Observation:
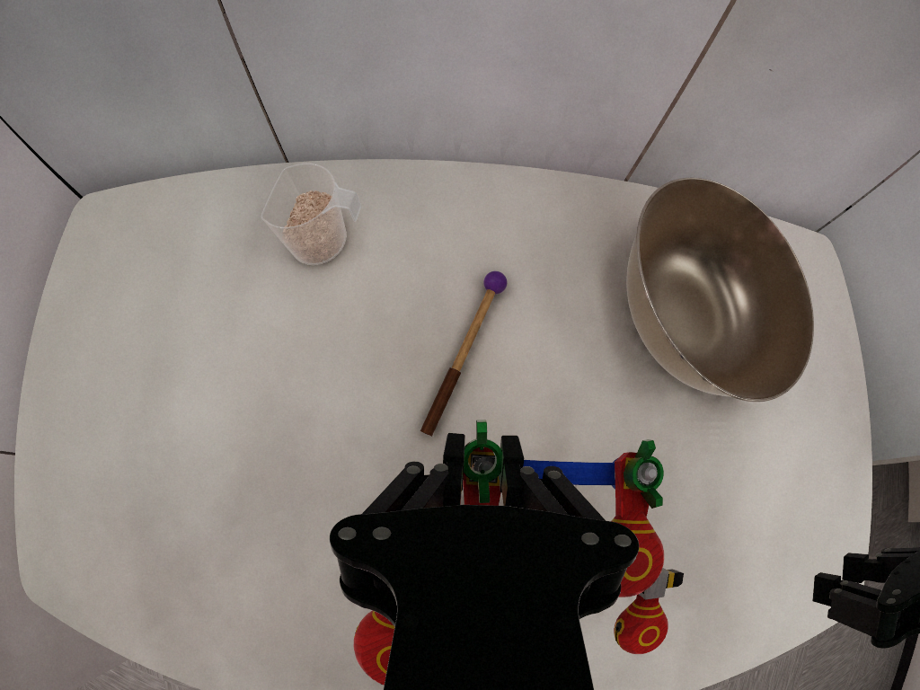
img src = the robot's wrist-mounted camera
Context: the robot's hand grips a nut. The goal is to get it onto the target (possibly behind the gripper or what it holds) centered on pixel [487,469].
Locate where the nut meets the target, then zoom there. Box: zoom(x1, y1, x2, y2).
zoom(430, 390, 530, 490)
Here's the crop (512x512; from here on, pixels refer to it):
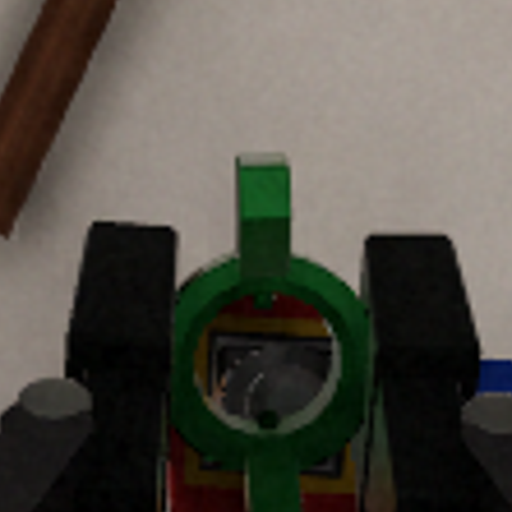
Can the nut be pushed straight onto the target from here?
Not yet. Swing the nut's back end 4° to the right and 5° toward the top of the picture, pivoting on its leading end. Move the nut 3 mm to the right and 5 mm toward the bottom of the picture. Then slide it straight on.
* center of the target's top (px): [292, 406]
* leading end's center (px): [262, 352]
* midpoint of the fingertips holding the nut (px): [263, 327]
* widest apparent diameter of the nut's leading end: 214 px
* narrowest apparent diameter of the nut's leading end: 208 px
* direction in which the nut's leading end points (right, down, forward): [0.01, 0.18, 0.98]
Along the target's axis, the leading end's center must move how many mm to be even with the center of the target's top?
Can't tell exactly from nearly end-on: about 0 to 12 mm. A side view would help.
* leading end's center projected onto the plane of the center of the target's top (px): [260, 351]
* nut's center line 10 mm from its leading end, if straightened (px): [276, 353]
